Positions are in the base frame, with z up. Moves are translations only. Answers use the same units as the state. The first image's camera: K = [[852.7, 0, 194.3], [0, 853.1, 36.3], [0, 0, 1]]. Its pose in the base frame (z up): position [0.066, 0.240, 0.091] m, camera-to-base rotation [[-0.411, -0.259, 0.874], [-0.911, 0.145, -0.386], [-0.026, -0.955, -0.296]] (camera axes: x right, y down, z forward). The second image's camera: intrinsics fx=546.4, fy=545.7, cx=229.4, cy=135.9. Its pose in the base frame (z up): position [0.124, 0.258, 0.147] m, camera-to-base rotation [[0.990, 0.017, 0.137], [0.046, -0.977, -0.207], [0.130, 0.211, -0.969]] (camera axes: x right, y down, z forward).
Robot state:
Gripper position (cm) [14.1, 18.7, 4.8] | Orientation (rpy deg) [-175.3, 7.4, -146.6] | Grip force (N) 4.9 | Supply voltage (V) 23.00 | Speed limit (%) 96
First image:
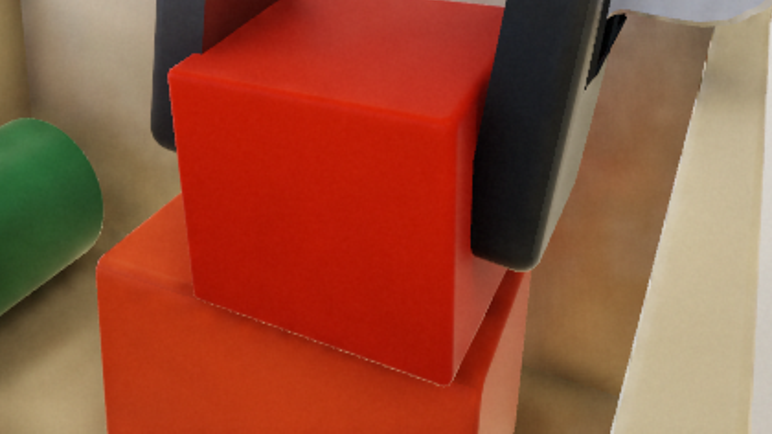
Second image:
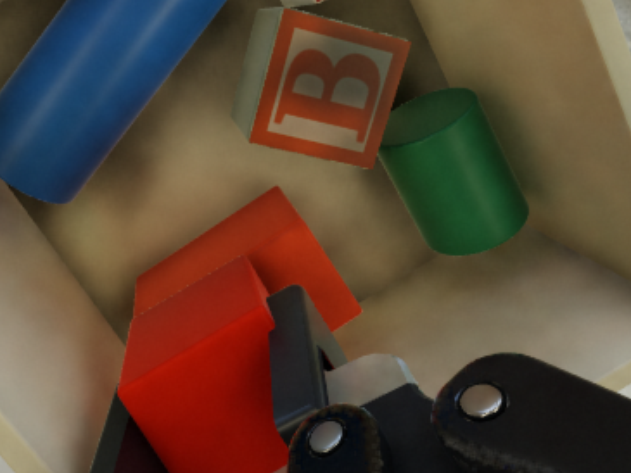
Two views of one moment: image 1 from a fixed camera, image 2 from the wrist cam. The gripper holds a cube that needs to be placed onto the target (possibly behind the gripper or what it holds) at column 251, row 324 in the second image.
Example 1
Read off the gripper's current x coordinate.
14.1 cm

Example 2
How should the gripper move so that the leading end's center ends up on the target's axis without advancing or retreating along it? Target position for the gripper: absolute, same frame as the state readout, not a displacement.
[14.9, 18.9, 4.8]
